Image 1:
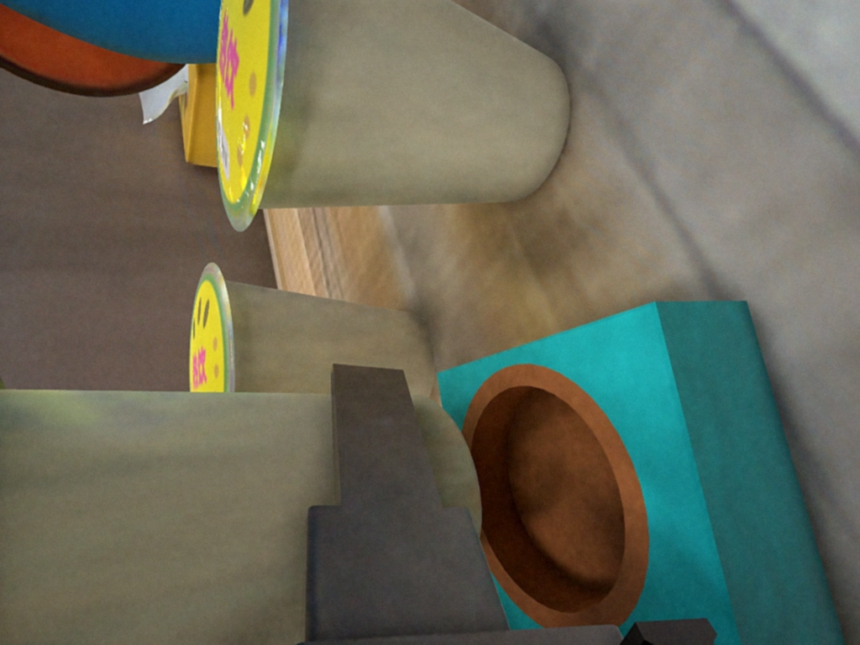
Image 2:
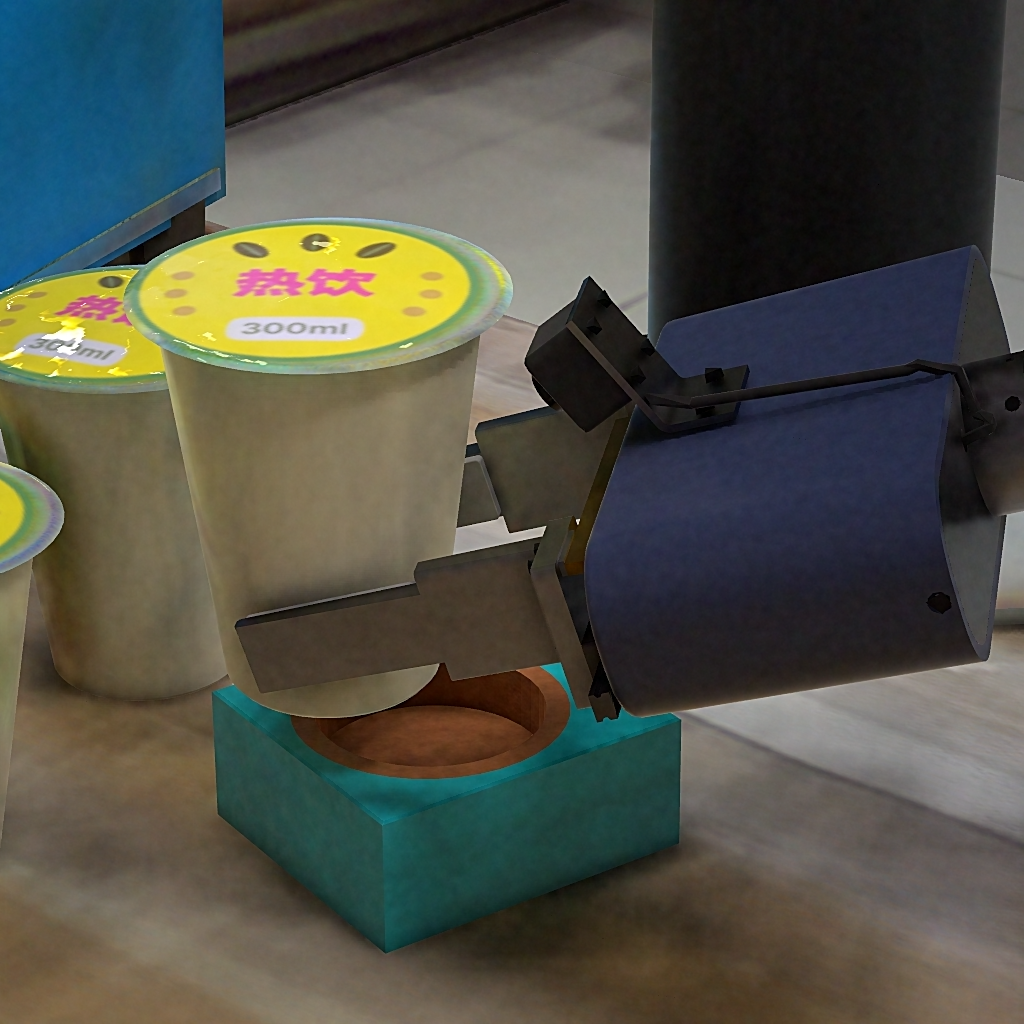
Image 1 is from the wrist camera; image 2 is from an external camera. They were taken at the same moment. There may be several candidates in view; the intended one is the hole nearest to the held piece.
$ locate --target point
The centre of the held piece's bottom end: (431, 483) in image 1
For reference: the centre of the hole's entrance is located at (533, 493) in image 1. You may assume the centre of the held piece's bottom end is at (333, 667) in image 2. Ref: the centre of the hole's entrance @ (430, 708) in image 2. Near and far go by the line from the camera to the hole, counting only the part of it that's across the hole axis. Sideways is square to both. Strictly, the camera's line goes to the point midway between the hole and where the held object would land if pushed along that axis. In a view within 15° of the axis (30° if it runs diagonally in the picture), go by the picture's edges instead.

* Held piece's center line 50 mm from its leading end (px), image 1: (264, 523)
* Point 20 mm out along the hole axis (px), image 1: (476, 509)
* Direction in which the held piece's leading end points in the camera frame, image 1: [0.86, -0.05, 0.51]
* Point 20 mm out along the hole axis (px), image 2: (429, 640)
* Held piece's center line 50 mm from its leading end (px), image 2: (326, 492)
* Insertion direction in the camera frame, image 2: [0.01, 0.90, 0.44]
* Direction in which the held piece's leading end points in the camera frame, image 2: [0.01, 0.89, 0.46]
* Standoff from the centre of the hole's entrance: 0.0175 m
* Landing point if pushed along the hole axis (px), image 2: (335, 726)
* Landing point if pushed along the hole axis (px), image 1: (477, 472)
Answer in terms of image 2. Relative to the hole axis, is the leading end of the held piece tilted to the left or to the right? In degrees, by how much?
Right, 0.4°
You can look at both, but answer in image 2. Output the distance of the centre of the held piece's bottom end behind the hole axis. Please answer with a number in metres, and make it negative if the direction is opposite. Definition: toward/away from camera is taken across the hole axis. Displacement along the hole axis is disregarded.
-0.0085
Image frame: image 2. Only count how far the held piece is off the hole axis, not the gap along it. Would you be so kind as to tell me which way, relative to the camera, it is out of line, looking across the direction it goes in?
Toward the camera
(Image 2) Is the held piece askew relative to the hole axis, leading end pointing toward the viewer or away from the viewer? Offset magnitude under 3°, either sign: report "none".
none
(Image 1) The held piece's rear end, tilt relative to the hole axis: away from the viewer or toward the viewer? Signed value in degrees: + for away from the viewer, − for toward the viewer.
+1.1
